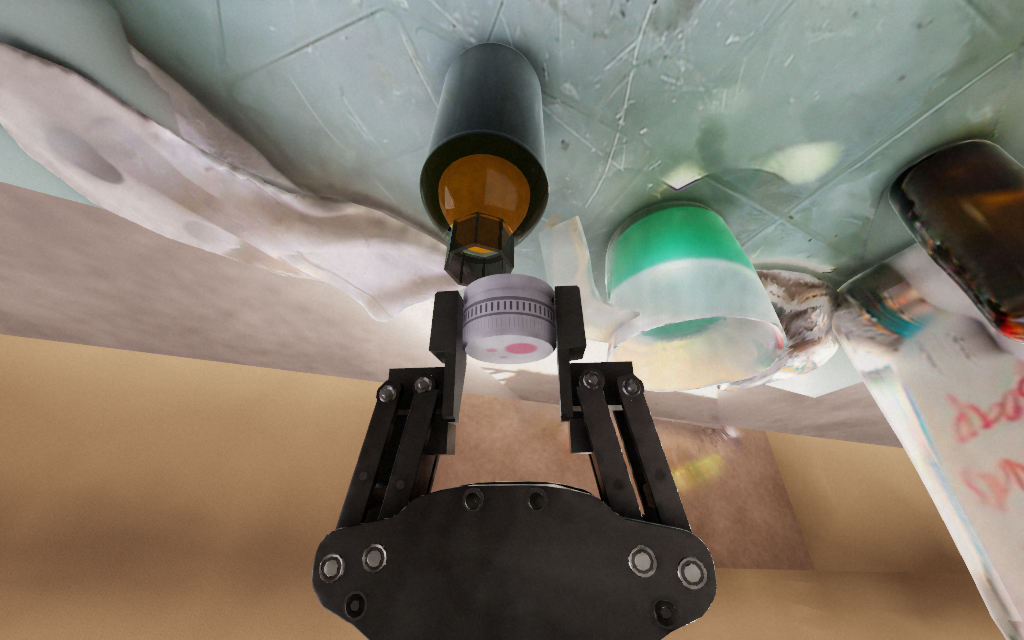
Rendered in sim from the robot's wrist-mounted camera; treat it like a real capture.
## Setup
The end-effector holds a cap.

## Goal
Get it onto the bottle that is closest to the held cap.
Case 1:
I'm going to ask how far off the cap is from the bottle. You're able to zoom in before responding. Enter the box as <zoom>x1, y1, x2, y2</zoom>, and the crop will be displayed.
<zoom>380, 130, 610, 360</zoom>
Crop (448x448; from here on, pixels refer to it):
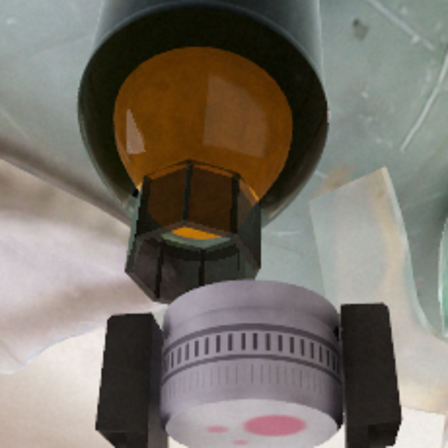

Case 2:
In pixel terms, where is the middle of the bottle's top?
x=192, y=270

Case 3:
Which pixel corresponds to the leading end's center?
x=251, y=324

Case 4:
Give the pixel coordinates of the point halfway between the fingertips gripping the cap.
x=250, y=335

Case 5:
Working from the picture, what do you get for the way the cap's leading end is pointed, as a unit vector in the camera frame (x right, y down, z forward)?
[0.00, -0.91, 0.40]

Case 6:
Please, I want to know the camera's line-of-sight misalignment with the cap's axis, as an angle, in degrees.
63°

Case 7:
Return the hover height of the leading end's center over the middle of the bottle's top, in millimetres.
11.8 mm

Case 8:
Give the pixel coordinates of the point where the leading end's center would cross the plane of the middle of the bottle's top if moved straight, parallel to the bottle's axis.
x=252, y=270

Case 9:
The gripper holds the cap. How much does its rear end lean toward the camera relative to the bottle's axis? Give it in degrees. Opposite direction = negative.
-10

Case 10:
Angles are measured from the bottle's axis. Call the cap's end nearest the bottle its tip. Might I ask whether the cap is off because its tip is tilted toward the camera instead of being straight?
Yes

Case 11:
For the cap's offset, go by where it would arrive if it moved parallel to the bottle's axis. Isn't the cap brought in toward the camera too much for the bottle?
Yes

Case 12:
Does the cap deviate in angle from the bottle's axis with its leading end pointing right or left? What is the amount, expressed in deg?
left, 2°

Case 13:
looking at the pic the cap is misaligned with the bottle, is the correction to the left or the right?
to the left

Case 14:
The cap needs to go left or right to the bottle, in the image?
Left

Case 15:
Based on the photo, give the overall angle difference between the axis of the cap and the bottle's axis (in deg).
10°
